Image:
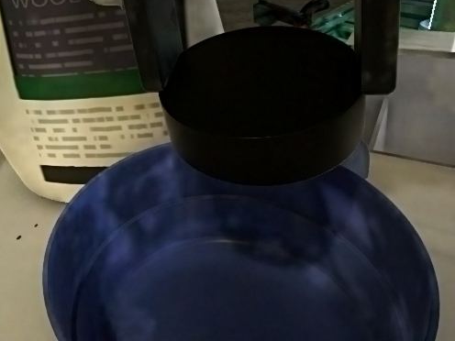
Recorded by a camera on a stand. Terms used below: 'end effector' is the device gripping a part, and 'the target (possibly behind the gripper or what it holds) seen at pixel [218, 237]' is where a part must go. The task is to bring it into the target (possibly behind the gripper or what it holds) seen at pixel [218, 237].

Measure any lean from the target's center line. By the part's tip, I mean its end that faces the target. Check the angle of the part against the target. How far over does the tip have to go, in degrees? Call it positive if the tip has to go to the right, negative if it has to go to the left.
-4°
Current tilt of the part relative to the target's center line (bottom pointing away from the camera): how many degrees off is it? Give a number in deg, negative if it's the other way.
7
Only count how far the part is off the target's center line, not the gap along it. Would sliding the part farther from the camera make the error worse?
Yes
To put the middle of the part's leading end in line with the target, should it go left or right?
left
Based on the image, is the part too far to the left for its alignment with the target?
No
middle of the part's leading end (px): (259, 118)
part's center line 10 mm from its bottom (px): (255, 87)
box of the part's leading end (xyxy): [169, 67, 364, 187]
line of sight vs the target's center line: 44°
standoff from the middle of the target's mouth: 36.3 mm
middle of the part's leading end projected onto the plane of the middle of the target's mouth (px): (263, 220)
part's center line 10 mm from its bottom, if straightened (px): (257, 85)
